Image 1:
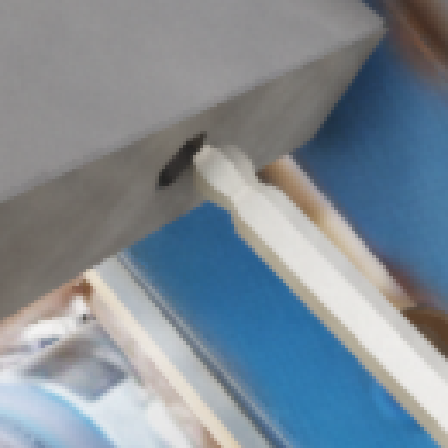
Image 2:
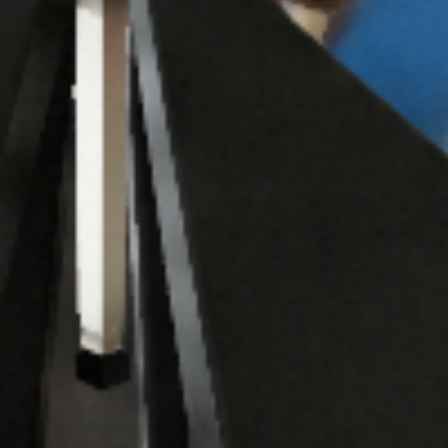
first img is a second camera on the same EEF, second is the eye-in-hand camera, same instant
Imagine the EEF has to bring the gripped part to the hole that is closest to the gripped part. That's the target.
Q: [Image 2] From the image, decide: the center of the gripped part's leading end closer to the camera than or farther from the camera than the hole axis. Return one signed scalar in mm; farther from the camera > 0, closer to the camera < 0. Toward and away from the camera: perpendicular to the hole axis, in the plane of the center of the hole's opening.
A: 3.4

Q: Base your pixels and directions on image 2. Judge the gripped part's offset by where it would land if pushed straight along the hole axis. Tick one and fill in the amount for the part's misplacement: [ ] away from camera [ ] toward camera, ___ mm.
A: Away from camera, 3.4 mm

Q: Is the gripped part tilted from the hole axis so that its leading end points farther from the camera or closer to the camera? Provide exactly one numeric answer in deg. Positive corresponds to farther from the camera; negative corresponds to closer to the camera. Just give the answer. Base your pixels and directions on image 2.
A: 9

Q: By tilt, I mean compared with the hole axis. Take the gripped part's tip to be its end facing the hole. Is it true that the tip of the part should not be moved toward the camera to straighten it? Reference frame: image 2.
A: No
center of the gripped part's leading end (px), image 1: [204, 154]
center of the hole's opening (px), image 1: [180, 162]
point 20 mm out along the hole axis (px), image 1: [345, 306]
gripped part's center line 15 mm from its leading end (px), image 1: [313, 267]
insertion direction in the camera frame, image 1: [-0.75, -0.65, 0.08]
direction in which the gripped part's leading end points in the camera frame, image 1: [-0.68, -0.70, 0.21]
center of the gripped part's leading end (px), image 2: [102, 341]
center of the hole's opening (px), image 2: [102, 366]
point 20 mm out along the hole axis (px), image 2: [103, 270]
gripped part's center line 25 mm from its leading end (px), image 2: [102, 243]
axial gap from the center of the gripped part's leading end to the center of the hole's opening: 0.5 mm
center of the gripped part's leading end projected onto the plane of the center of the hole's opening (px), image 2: [102, 344]
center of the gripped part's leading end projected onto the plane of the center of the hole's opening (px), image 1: [199, 151]
